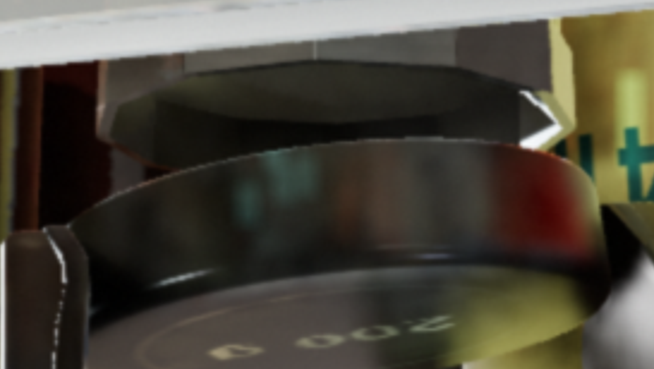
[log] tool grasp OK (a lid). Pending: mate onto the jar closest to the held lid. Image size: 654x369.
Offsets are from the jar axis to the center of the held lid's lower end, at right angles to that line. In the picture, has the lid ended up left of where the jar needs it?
Yes
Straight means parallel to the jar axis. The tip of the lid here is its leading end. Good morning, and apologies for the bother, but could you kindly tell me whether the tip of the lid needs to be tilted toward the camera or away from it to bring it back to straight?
Toward
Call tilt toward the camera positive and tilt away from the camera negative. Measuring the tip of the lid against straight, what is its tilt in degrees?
-4°
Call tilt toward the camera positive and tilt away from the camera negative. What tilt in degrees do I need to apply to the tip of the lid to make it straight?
+4°
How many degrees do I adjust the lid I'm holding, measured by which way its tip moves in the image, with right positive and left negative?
8°
